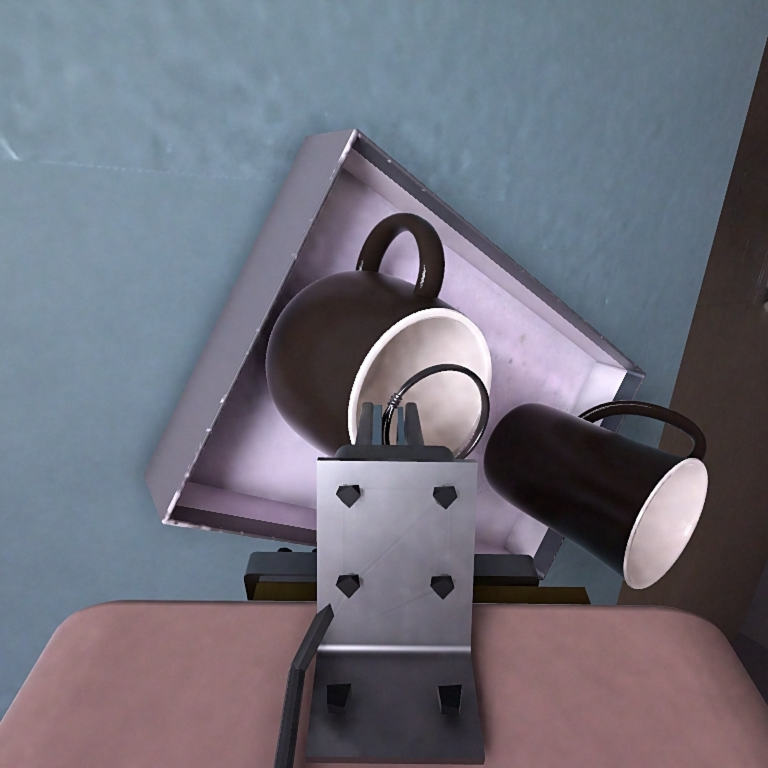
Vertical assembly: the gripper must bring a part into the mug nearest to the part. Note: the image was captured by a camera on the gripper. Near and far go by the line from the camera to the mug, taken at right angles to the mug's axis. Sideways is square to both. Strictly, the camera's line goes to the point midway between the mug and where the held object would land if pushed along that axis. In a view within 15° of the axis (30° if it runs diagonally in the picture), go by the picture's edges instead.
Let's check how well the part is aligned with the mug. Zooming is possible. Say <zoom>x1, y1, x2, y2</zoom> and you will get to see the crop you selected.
<zoom>280, 290, 570, 580</zoom>
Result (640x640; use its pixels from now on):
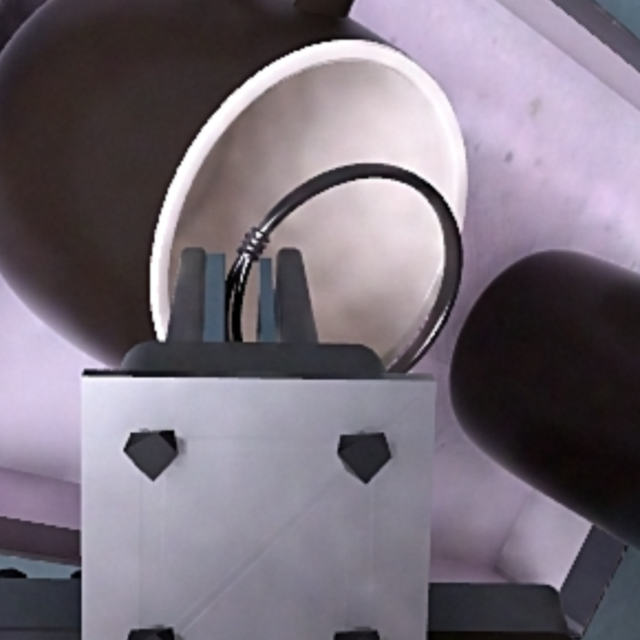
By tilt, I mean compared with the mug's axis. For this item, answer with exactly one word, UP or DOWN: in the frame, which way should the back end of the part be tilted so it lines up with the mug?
UP
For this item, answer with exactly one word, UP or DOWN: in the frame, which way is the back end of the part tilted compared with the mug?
DOWN
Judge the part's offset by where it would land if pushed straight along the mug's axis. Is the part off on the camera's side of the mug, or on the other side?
the camera's side
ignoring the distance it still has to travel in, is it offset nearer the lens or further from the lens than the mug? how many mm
nearer the lens, 2.8 mm
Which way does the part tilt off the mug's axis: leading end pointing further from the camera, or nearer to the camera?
further
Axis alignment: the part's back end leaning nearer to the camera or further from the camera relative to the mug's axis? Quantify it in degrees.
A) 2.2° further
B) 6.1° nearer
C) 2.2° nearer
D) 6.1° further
B
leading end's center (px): (336, 289)
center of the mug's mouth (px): (325, 241)
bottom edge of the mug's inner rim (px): (239, 404)
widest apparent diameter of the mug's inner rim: 369 px
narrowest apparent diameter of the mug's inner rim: 260 px
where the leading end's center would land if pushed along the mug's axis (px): (298, 268)
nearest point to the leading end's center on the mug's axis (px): (364, 261)
